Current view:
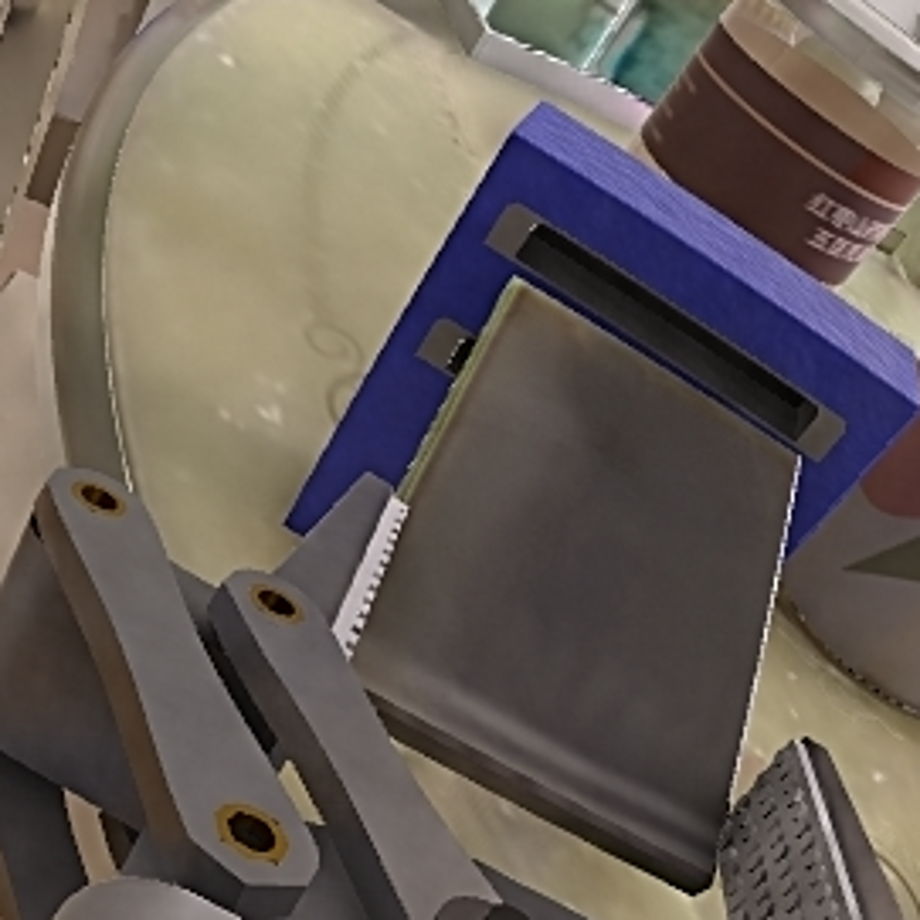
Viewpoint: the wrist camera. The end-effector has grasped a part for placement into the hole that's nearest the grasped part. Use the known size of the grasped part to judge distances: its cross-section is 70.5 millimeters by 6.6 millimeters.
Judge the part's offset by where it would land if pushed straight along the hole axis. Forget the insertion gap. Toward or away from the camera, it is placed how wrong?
Too far away from the camera
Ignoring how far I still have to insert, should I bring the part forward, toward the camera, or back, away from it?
I should bring it forward.
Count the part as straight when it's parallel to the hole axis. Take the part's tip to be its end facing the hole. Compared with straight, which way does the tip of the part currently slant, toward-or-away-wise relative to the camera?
Toward the camera
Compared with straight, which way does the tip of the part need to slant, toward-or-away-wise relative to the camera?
Away from the camera
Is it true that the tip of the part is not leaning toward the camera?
No
